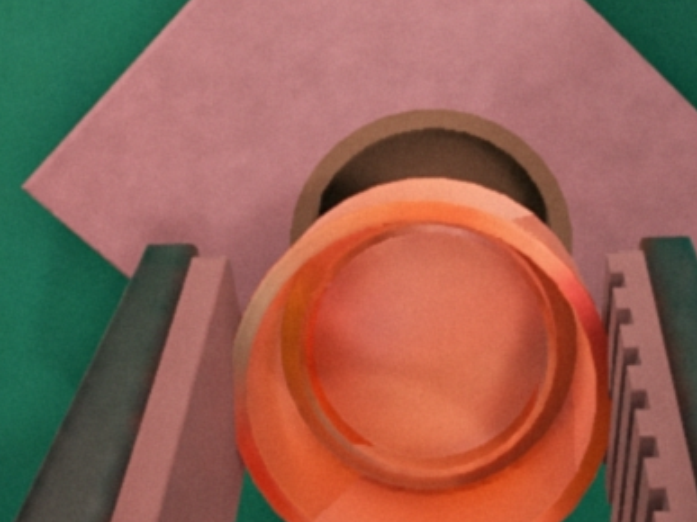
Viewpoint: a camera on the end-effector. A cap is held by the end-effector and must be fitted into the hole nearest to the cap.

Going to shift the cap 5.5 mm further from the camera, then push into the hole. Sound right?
No. Tilt the cap's back end 9° further from the camera, pivoting on its leading end. Then make that move, and push it straight in.
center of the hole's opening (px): (430, 245)
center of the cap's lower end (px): (429, 339)
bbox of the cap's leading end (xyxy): [265, 177, 592, 500]
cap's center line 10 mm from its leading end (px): (427, 371)
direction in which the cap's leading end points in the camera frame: [0.00, -0.06, 1.00]
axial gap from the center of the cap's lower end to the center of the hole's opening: 42.3 mm
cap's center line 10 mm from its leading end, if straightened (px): (426, 388)
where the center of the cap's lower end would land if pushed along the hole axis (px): (435, 208)
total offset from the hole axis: 5.5 mm
